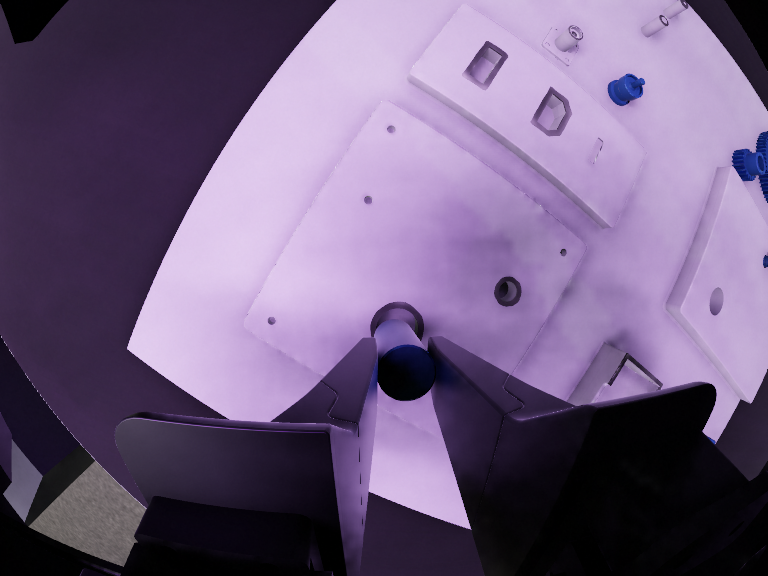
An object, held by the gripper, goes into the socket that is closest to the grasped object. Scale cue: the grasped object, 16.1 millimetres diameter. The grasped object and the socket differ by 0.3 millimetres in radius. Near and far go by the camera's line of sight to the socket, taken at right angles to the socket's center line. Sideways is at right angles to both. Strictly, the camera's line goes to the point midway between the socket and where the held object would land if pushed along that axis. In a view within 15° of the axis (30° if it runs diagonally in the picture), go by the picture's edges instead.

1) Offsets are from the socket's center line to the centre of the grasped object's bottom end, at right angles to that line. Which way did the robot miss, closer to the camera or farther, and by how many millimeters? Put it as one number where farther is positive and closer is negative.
+2.4 mm
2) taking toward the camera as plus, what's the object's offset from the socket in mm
-2.4 mm
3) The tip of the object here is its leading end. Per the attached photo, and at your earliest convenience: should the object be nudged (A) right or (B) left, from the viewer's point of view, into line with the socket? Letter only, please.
A
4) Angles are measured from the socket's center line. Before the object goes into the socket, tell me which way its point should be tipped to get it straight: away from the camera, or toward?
Toward
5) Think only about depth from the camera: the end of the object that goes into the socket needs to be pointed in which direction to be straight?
Toward the camera
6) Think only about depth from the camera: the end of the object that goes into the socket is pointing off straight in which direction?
Away from the camera
